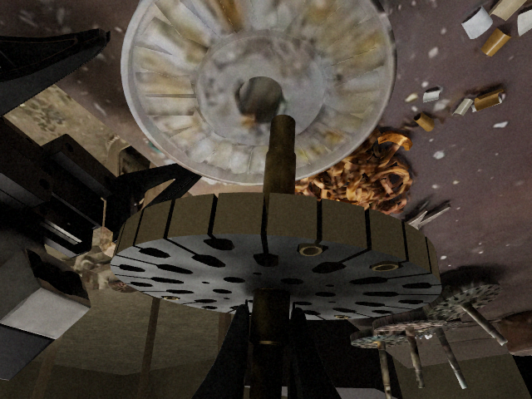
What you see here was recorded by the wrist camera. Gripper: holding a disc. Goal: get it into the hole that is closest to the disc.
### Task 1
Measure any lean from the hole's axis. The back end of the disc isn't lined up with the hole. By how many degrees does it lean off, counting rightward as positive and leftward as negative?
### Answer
-8°

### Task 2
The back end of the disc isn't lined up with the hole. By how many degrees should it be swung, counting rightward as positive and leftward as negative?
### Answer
+8°

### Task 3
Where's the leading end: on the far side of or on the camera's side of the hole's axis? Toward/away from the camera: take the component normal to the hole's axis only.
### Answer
Far side

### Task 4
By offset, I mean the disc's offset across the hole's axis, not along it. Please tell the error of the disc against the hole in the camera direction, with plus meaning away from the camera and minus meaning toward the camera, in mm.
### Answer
+15 mm

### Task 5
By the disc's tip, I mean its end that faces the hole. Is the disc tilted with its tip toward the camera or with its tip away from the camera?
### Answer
It's tilted 9° with its tip toward the camera.

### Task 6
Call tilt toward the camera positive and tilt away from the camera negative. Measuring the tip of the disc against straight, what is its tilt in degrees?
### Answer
+9°
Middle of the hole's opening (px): (260, 99)
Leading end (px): (283, 122)
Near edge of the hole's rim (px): (258, 76)
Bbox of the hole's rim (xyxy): [236, 76, 285, 119]
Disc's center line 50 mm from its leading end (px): (277, 206)
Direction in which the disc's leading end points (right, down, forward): [0.07, -0.88, 0.47]
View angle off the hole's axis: 36 degrees
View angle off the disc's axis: 49 degrees
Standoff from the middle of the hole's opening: 2 mm
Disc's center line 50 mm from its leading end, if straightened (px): (292, 196)
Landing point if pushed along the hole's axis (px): (282, 119)
